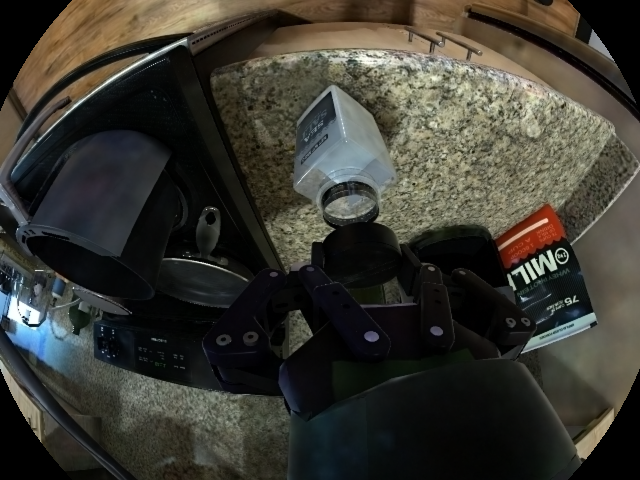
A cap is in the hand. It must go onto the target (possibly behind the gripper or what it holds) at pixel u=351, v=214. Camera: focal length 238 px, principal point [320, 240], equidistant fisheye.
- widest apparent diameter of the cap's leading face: 77 px
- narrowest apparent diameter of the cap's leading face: 47 px
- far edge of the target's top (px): [354, 231]
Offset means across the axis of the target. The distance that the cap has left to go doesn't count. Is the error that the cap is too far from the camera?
No
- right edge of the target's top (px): [381, 210]
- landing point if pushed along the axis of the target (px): [354, 209]
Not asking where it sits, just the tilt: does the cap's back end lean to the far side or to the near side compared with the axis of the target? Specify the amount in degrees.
near side, 7°
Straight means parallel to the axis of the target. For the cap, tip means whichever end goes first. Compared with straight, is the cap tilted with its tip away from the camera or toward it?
It's tilted with its tip away from the camera.
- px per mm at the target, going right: 1.2
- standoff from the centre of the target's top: 35.2 mm
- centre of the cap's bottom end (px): [359, 248]
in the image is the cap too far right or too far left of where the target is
too far right
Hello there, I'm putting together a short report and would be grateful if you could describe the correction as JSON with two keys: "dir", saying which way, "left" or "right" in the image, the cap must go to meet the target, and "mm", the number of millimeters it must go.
{"dir": "left", "mm": 2.7}
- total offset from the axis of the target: 6.7 mm
